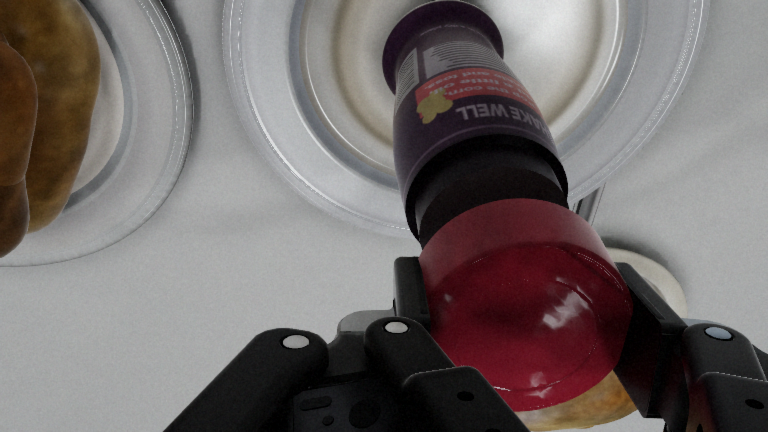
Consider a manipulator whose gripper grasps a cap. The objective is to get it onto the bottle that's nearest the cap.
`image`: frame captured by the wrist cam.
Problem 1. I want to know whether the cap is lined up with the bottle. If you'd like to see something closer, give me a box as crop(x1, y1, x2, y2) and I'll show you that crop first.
crop(350, 90, 650, 390)
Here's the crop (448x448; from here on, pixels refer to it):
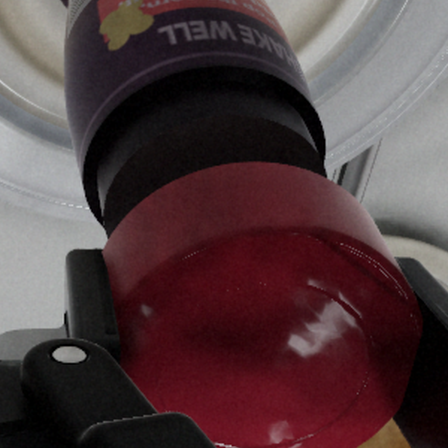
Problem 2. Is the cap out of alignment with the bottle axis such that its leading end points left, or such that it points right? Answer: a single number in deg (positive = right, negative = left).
0
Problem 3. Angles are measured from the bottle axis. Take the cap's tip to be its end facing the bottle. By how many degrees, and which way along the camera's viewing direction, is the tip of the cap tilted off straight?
10° away from the camera
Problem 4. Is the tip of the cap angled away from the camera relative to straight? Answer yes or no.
yes
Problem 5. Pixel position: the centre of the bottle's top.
(215, 207)
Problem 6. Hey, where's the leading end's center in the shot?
(238, 288)
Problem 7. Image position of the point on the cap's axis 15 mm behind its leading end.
(255, 345)
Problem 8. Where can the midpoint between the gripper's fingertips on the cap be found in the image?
(232, 298)
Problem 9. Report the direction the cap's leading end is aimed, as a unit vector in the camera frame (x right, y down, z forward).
[-0.01, -0.50, 0.87]
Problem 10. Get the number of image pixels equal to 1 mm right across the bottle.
5.4
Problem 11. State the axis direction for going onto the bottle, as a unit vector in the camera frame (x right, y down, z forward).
[-0.07, -0.63, 0.77]
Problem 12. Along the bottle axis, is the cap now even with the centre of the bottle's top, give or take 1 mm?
No
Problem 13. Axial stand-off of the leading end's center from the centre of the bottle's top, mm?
21 mm
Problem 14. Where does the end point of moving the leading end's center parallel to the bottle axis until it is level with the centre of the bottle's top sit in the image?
(214, 209)
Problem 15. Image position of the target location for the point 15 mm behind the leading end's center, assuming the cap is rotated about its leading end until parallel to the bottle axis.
(259, 356)
